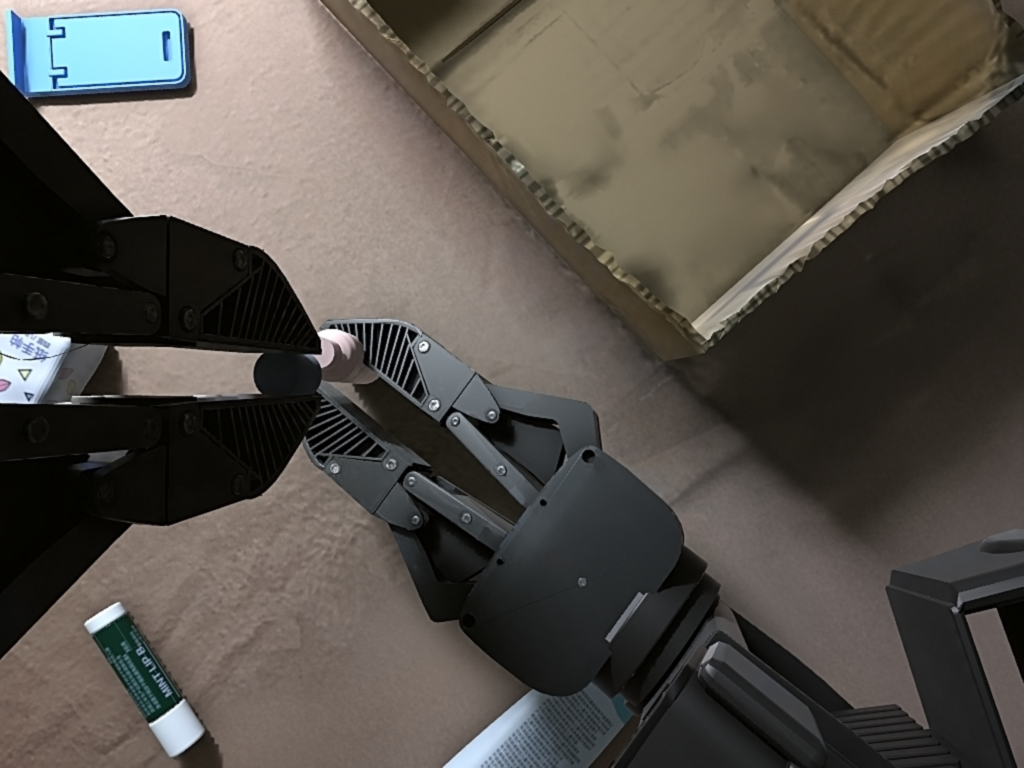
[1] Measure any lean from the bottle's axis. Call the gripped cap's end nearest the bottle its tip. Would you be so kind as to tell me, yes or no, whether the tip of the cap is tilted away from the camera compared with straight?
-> No
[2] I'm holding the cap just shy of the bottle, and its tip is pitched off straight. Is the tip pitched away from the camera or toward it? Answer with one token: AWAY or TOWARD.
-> TOWARD
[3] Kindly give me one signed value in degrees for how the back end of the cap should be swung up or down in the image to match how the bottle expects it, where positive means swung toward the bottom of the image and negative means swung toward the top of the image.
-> -2°
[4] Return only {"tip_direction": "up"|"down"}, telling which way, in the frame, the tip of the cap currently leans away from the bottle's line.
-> {"tip_direction": "up"}
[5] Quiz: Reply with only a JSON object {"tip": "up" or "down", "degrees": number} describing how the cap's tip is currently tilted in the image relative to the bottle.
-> {"tip": "up", "degrees": 2}
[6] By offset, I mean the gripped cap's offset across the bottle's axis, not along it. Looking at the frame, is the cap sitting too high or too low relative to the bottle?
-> Too low
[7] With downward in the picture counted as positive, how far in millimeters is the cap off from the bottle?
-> +8 mm
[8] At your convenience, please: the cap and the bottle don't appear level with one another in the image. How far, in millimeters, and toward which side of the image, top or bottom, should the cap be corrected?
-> Toward the top, 8 mm
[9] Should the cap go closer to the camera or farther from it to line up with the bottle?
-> Farther
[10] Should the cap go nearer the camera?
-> No
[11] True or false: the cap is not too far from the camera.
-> True
